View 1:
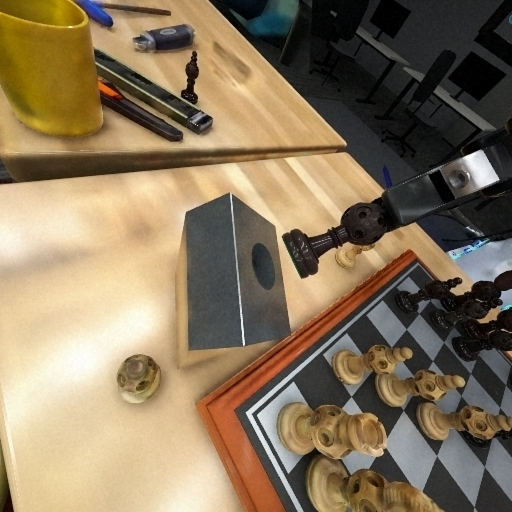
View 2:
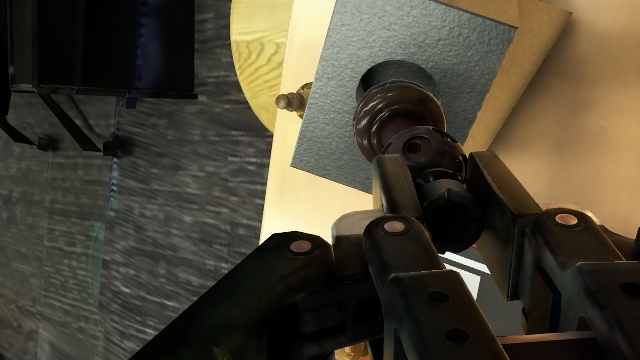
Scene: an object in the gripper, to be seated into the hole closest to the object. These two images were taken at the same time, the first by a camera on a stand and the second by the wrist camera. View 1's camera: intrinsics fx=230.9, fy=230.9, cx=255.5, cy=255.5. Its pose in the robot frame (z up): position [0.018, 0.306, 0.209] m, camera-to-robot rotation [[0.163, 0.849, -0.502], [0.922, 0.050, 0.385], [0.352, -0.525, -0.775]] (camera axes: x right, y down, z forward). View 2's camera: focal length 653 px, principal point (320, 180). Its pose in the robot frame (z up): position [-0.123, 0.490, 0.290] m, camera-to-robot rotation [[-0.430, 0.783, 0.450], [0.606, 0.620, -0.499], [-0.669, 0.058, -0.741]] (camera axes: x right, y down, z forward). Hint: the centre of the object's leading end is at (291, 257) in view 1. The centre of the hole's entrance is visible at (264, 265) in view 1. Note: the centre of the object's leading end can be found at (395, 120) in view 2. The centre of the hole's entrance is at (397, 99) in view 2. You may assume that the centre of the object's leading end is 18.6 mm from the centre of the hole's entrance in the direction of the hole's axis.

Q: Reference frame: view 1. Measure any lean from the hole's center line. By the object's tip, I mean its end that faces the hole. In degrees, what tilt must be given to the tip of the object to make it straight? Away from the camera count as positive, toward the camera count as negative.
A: +16°

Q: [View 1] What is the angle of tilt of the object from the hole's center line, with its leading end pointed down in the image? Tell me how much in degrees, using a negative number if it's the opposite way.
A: +10

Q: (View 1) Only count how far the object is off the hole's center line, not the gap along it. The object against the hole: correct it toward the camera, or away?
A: toward the camera

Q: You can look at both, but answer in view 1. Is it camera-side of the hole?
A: No.

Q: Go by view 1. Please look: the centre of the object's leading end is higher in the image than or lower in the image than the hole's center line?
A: higher
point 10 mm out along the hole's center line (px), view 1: (278, 262)
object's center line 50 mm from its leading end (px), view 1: (370, 221)
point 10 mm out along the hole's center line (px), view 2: (394, 111)
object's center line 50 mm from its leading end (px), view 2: (425, 178)
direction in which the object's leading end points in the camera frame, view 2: [-0.06, -0.40, 0.92]
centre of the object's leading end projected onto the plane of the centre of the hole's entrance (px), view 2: (402, 96)
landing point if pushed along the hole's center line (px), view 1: (264, 263)

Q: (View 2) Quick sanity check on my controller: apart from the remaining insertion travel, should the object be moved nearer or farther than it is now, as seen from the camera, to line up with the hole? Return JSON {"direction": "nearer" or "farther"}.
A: {"direction": "farther"}

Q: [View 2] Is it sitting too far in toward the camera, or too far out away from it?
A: Too far in toward the camera
